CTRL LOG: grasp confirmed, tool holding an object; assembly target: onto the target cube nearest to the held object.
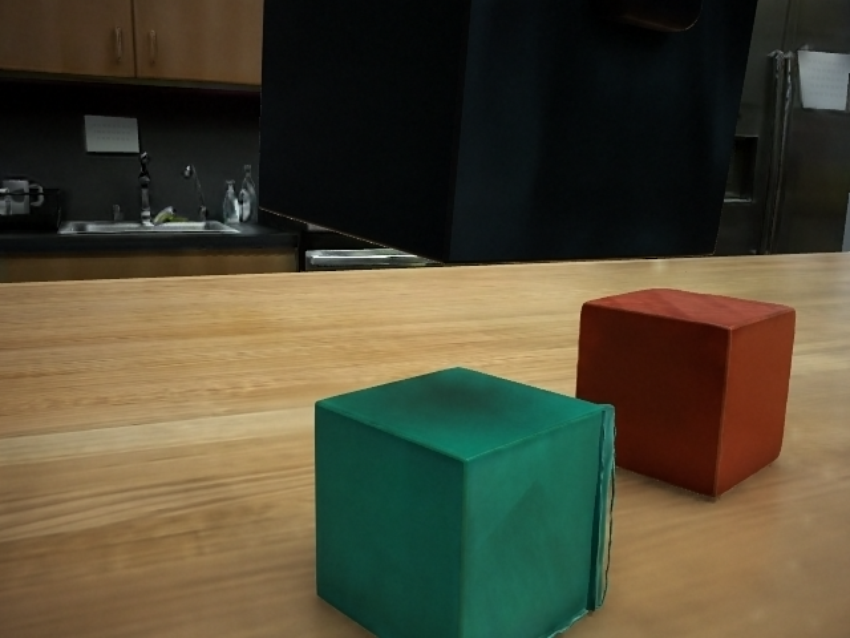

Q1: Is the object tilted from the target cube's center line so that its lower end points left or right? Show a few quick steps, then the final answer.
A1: Lower end at [476, 231]
30 mm back along its center line: [491, 77]
If it were straight, that would be at [481, 76]
The difference has a component of 10.2 px right
At about 5.18 px/mm, that's 10.2 / 5.18 = 2.0 mm
Its tail end leans asin(2.0 / 30) = 4° that way, so its lower end points left
Answer: left

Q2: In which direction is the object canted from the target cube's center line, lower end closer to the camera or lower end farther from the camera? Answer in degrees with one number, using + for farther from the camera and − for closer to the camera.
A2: 2

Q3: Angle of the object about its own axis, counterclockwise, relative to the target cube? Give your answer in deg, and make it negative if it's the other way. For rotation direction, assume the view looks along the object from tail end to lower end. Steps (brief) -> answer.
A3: Across its lower end, its midline runs from [332, 232] to [589, 231]
Matched to the target cube, that would run from [348, 236] to [572, 228]
So it's rolled about 8° clockwise
Answer: -8

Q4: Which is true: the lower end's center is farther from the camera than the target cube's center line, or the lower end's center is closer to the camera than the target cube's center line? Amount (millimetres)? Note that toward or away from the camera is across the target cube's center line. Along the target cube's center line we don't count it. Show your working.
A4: Lower end at [476, 231], target cube at [463, 402]
Gap along the axis ≈ 35.5 mm
Pushed straight on, it lands at [471, 400]
Its miss has a component of 2.6 px farther from the camera
Scale that way ≈ 1.44 px/mm
Offset = 2.6 / 1.44 = 1.8 mm
Answer: farther, 1.8 mm

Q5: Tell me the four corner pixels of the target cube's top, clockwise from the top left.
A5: [310, 399], [461, 363], [616, 405], [466, 460]

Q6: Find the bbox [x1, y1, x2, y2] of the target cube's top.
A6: [310, 363, 616, 460]

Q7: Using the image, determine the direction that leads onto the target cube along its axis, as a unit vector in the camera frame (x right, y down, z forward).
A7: [-0.02, 0.98, 0.20]

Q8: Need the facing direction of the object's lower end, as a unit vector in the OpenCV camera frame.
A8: [-0.08, 0.97, 0.23]

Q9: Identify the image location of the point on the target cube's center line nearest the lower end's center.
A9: [468, 232]
